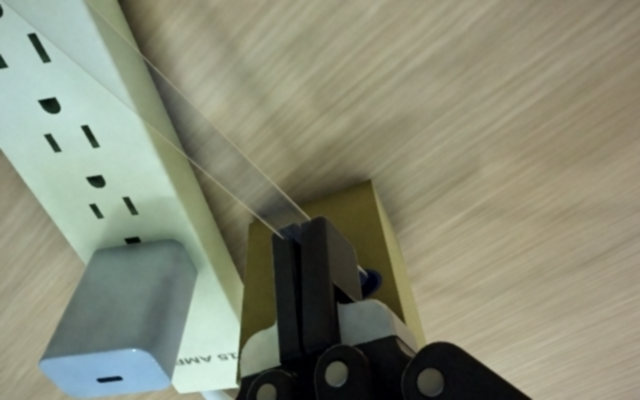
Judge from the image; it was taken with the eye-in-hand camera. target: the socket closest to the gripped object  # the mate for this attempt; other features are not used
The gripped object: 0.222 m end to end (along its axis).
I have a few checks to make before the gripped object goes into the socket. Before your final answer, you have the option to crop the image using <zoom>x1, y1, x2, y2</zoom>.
<zoom>310, 220, 410, 320</zoom>
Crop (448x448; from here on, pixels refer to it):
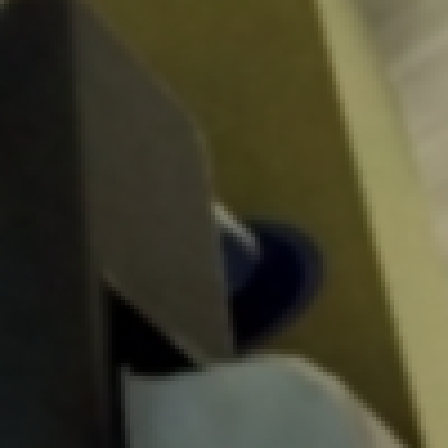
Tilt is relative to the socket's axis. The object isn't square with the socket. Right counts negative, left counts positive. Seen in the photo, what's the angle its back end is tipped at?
10°
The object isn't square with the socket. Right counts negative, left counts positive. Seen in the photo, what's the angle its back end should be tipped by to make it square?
-10°
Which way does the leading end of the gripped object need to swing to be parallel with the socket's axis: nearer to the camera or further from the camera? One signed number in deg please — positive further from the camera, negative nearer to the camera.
-10
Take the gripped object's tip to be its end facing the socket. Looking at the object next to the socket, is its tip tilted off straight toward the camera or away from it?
Its tip is tilted off away from the camera.
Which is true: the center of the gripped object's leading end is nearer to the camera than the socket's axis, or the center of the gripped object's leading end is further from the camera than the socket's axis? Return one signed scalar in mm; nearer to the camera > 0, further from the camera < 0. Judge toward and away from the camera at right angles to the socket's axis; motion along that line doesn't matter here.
0.0
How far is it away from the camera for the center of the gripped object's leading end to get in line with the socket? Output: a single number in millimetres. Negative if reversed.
0.0
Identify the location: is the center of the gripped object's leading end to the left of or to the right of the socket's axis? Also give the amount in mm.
Left, 0.2 mm
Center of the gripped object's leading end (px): (196,272)
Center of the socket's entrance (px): (210,291)
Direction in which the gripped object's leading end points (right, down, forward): [0.48, 0.51, 0.72]
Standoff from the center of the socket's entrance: 2.4 mm
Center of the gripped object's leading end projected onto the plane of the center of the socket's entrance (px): (208,293)
